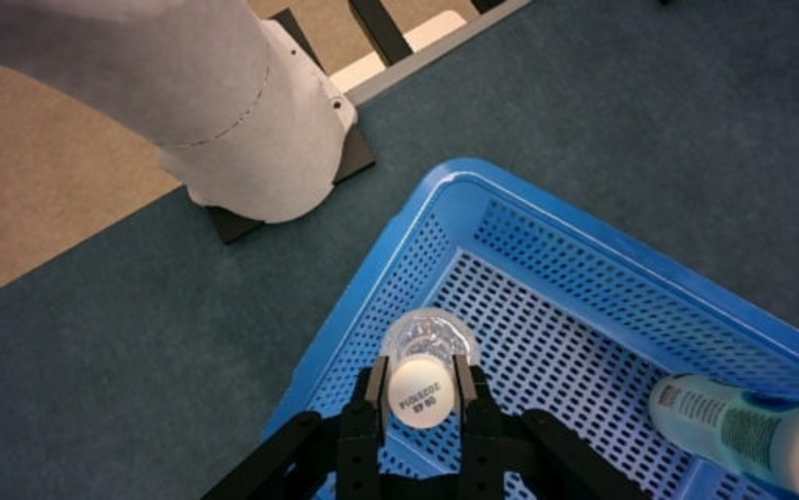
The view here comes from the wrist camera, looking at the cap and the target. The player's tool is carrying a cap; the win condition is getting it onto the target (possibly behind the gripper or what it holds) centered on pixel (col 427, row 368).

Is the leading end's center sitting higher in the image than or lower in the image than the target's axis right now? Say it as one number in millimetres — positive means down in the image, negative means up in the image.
+7.4

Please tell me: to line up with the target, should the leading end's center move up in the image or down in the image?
Up

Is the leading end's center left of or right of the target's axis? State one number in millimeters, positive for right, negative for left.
-2.9
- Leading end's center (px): (421, 387)
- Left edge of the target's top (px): (402, 368)
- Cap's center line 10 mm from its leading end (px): (421, 391)
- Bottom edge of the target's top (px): (428, 395)
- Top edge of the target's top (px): (427, 342)
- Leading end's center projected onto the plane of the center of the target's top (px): (422, 384)
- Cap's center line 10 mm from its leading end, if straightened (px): (420, 391)
